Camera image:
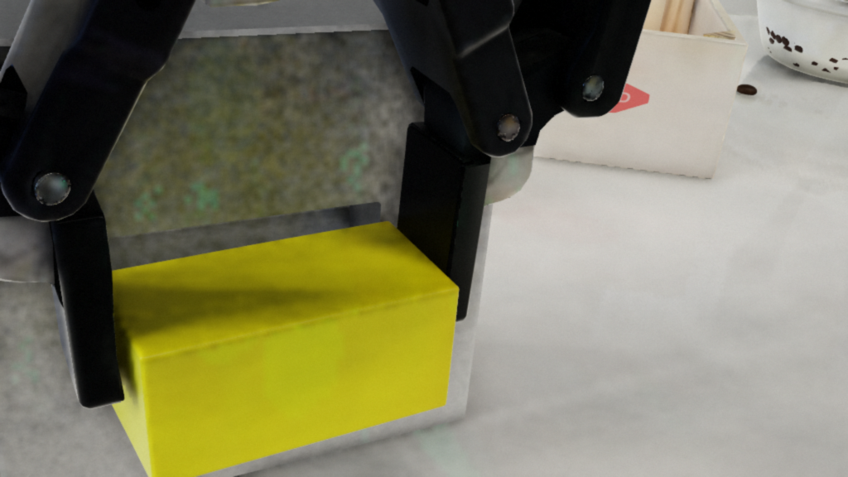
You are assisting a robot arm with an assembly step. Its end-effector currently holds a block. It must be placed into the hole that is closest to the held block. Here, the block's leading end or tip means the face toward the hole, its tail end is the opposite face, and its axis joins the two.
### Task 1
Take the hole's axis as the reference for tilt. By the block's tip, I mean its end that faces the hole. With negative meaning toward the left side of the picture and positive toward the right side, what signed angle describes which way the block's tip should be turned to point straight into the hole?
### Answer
+2°
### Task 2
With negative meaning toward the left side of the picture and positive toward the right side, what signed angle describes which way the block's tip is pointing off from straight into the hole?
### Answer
-2°
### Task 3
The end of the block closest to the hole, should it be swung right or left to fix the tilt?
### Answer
It should be swung right.
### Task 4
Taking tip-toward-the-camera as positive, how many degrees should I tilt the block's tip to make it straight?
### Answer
-3 degrees
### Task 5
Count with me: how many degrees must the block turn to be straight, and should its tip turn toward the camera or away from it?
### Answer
3 degrees, away from the camera.
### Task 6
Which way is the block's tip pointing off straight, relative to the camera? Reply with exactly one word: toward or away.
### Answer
toward
